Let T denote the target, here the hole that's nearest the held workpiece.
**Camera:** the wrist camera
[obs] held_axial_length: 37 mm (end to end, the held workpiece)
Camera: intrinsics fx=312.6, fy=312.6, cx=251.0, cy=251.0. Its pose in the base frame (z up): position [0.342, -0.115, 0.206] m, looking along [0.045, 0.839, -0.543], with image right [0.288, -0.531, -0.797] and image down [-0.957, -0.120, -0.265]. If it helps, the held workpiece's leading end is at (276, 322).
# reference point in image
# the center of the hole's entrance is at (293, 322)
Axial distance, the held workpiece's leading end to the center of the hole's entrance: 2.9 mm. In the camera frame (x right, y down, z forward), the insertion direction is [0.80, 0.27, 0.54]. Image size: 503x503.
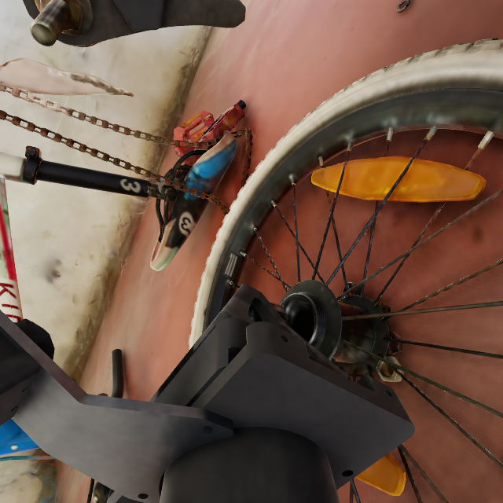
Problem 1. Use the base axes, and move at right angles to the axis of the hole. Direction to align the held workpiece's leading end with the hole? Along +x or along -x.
+x

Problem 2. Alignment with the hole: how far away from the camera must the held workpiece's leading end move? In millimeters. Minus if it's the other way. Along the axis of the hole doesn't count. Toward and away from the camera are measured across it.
-13

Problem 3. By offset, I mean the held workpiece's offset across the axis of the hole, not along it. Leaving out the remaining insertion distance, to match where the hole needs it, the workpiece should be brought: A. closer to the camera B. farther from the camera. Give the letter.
A

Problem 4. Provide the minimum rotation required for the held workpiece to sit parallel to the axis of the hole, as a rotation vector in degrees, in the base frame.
[-6, -1, 0]

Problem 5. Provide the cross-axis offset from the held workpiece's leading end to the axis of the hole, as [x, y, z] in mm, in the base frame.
[4.2, -12.9, 0.0]

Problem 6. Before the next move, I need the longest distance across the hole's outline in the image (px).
56 px

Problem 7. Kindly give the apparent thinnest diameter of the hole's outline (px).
38 px

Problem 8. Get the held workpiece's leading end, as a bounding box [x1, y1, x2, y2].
[263, 304, 289, 340]

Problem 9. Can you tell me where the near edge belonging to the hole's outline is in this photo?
(313, 326)

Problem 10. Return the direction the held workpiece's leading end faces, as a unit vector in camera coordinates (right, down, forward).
[0.73, 0.27, 0.63]

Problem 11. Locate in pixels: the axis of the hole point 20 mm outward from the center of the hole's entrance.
(269, 318)

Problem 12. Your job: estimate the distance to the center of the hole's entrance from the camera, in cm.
20.3 cm

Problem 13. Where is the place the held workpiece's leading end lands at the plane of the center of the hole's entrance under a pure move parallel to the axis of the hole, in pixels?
(279, 322)

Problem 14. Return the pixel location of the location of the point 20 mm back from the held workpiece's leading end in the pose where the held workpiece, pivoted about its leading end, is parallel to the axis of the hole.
(251, 317)
